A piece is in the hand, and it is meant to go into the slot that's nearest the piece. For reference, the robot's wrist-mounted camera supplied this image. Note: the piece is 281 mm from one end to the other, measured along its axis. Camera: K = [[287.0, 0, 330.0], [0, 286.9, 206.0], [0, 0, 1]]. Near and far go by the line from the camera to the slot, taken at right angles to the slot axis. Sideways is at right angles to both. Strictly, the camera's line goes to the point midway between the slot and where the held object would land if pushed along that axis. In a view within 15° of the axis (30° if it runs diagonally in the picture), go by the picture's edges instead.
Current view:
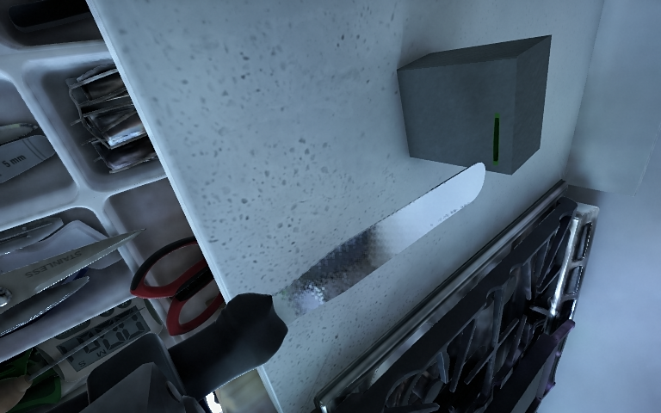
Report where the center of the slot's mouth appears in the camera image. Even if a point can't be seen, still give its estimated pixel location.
(496, 140)

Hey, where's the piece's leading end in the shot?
(484, 176)

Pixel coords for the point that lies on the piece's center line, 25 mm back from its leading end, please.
(458, 193)

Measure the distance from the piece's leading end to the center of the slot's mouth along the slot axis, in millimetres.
22

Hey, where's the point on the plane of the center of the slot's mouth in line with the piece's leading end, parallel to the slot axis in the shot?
(501, 160)

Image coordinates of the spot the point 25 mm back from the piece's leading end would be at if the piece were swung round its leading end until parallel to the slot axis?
(461, 196)

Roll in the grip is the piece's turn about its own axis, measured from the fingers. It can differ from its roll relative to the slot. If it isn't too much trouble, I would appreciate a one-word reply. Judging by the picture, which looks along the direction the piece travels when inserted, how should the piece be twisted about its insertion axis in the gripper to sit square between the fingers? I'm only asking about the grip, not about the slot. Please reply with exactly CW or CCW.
CCW

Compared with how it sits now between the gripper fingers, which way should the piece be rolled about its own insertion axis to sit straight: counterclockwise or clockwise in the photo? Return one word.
counterclockwise

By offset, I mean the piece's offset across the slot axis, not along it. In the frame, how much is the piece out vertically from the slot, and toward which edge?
12 mm, toward the bottom edge

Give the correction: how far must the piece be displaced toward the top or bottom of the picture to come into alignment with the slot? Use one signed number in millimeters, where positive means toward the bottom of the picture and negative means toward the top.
-12 mm

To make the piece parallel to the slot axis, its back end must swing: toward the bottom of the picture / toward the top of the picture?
down

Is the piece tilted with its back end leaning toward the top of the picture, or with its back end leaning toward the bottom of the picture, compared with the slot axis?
up

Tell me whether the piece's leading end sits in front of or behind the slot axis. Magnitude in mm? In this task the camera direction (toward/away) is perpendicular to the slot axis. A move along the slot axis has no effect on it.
8 mm behind
